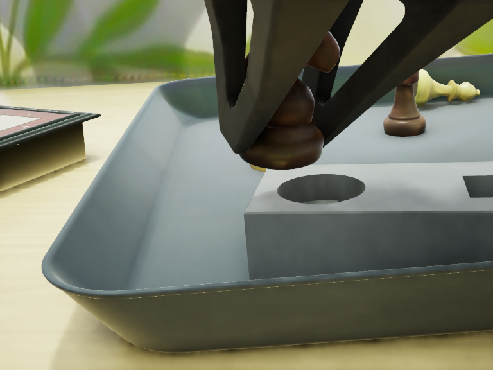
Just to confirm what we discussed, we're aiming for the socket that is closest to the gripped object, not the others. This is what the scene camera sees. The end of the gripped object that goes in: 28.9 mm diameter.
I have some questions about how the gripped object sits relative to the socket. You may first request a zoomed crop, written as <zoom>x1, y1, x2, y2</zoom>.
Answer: <zoom>130, 10, 410, 290</zoom>
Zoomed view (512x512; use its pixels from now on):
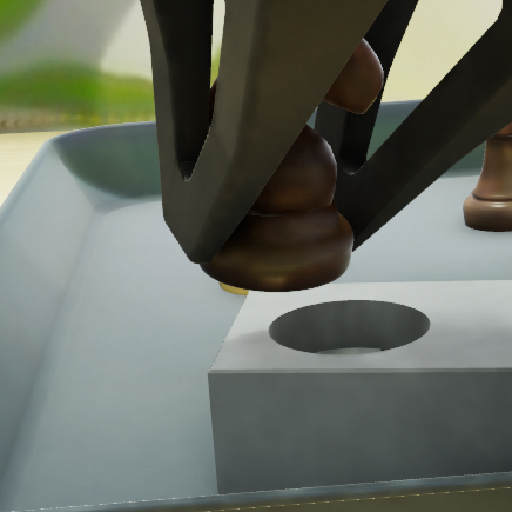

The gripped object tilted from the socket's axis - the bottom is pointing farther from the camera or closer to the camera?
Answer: farther

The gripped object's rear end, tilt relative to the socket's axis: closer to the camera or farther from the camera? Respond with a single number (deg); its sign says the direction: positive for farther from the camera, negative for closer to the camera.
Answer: -7

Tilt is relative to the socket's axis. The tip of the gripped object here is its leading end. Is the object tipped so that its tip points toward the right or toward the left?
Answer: Its tip points toward the left.

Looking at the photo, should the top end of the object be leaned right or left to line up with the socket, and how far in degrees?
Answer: Left, 5°

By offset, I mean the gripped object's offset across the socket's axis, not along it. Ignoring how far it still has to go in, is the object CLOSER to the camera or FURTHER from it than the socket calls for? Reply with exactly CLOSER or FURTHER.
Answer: CLOSER

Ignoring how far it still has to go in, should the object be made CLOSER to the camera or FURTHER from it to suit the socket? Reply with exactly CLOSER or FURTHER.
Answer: FURTHER

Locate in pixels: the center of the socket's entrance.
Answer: [348, 325]

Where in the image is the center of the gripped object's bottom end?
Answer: [273, 261]

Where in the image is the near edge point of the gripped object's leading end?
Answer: [272, 293]

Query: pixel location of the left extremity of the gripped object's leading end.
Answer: [196, 260]

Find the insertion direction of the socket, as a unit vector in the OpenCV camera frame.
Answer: [0.08, 0.94, 0.32]

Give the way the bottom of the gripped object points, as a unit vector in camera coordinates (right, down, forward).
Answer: [0.00, 0.90, 0.44]
